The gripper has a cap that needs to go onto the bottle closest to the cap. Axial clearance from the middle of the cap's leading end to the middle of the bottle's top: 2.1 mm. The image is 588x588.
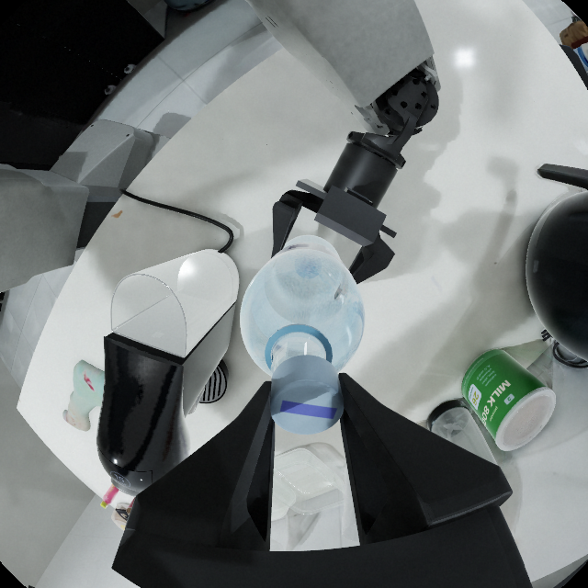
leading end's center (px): (305, 383)
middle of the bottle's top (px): (296, 377)
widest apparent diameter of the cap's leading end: 68 px
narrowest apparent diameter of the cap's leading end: 54 px
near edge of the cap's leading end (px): (308, 354)
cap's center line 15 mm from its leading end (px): (306, 407)
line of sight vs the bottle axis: 33°
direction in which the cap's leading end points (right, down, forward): [-0.01, -0.30, 0.95]
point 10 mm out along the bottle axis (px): (294, 391)
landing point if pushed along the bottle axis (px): (305, 381)
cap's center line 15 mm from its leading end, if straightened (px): (303, 406)
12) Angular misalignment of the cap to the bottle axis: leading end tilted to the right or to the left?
left
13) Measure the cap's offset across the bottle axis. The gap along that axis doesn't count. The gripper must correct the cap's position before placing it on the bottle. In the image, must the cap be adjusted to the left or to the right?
To the left
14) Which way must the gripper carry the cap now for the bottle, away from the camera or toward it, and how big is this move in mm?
Toward the camera, 1.5 mm.
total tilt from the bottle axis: 5°
